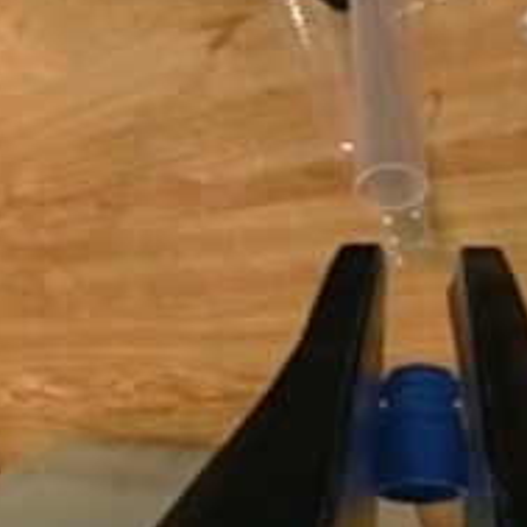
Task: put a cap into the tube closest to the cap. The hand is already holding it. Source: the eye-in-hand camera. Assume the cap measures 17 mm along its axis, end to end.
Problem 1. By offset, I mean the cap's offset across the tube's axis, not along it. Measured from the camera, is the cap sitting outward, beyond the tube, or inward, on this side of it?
Inward
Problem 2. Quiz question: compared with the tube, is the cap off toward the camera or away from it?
Toward it
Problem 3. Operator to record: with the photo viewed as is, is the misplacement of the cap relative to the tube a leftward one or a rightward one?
Rightward
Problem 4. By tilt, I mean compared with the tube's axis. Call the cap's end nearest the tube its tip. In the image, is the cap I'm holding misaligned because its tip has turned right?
Yes
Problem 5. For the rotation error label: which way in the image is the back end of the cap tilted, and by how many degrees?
Left, 4°
